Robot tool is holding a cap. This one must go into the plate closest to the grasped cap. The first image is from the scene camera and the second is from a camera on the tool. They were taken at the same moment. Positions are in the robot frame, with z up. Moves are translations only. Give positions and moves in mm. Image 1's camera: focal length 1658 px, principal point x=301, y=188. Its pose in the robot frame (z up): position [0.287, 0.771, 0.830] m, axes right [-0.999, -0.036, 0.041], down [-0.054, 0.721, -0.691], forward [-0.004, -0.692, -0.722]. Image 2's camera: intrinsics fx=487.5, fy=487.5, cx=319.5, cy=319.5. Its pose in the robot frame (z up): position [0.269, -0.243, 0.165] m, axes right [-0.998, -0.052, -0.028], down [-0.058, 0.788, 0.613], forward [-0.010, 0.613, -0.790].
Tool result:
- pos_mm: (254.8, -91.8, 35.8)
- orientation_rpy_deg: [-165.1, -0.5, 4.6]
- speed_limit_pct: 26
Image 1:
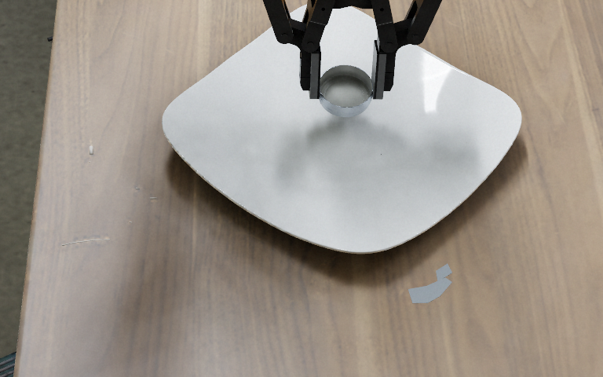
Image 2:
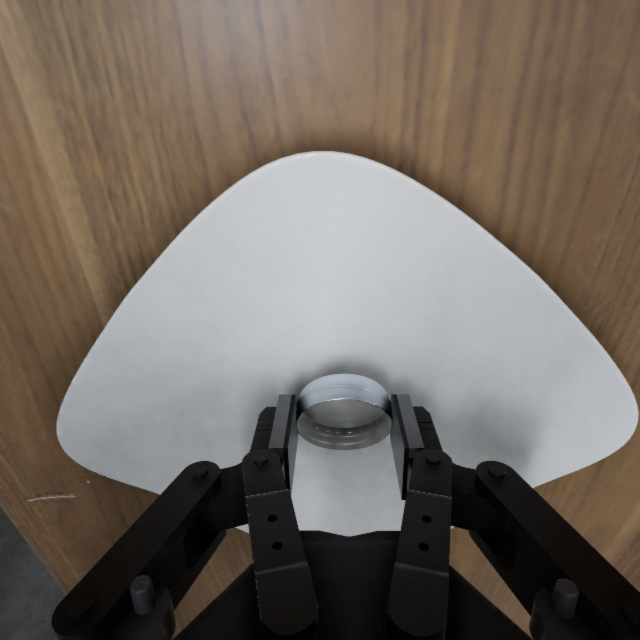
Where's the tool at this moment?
(254.8, -91.8, 35.8)
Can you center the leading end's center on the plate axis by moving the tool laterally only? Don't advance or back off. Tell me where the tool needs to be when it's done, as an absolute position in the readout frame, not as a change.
(254.2, -70.9, 35.8)
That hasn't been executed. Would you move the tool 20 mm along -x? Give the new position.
(234.8, -91.8, 35.8)
